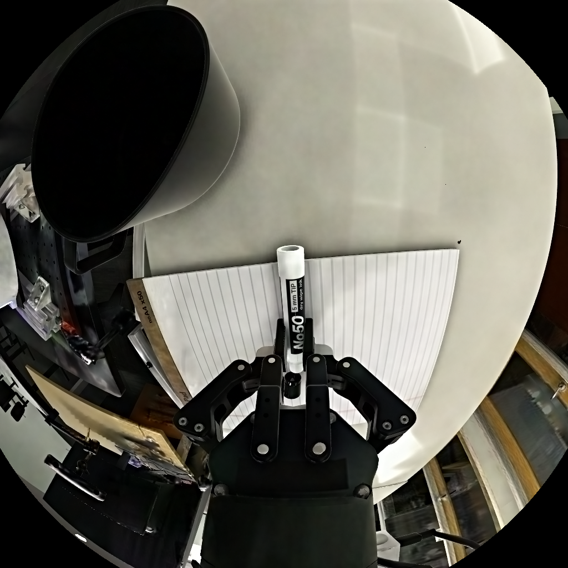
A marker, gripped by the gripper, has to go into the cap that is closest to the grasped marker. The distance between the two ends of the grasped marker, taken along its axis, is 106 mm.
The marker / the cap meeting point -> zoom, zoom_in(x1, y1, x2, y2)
zoom_in(260, 320, 360, 420)
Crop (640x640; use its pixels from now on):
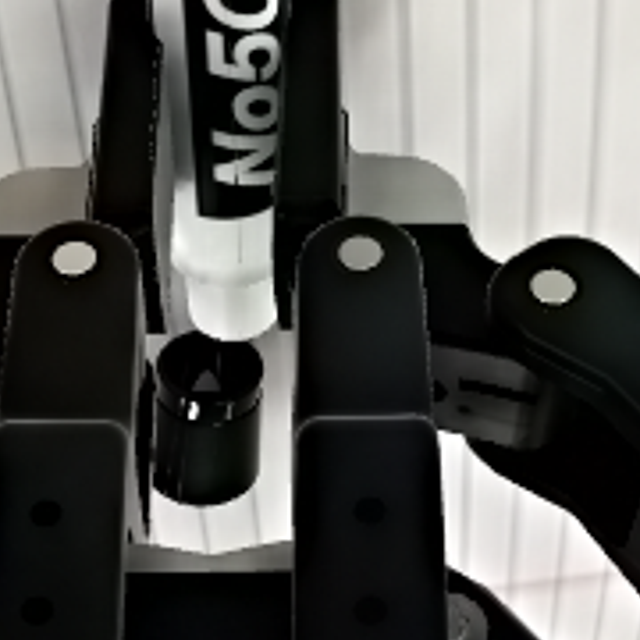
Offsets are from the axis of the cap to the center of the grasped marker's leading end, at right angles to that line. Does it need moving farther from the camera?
Yes.
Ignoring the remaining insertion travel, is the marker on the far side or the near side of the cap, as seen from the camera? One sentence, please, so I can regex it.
It is on the near side.
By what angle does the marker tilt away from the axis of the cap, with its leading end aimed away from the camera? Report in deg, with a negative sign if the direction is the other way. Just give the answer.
2.2
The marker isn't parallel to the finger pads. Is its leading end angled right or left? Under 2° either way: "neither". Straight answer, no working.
neither
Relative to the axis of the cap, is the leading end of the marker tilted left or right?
Right
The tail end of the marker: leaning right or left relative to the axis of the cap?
Left
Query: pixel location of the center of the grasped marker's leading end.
[234, 309]
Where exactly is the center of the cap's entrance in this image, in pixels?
[210, 364]
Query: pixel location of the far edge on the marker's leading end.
[236, 278]
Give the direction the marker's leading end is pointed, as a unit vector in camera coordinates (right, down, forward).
[0.07, 0.91, 0.41]
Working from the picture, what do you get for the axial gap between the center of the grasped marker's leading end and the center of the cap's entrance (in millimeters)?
13
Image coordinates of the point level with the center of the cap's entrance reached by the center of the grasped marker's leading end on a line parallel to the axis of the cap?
[227, 373]
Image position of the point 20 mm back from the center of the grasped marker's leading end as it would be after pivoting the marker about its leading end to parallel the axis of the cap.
[244, 198]
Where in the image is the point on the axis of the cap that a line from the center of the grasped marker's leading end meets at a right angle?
[215, 300]
